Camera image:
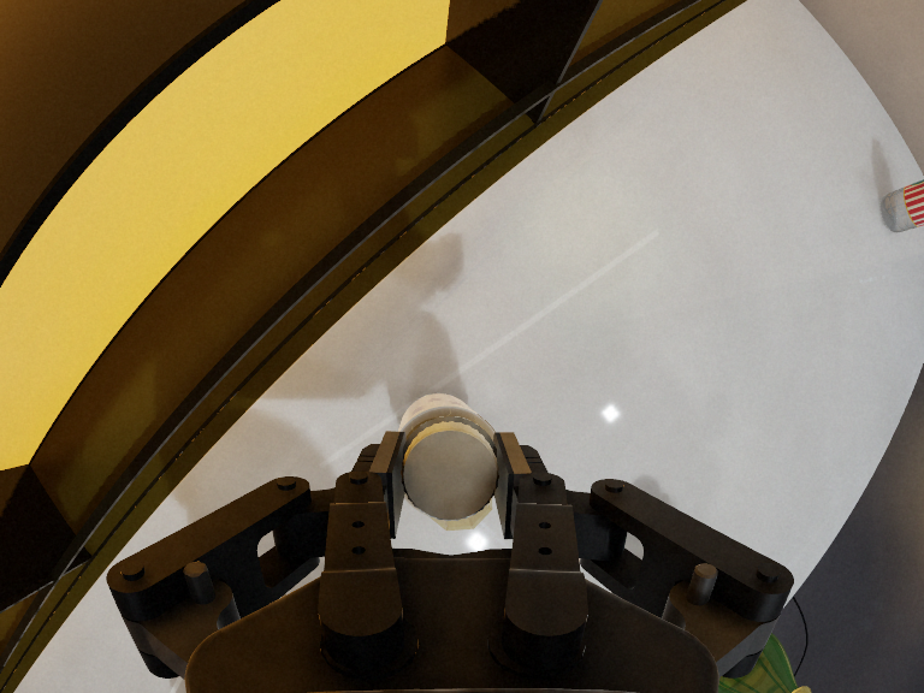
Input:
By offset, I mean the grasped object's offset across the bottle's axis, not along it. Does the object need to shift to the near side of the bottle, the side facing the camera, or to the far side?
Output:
far

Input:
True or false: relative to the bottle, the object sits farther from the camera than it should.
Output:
False

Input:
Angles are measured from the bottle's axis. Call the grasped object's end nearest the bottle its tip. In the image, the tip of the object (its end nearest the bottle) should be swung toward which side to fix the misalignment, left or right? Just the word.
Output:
left
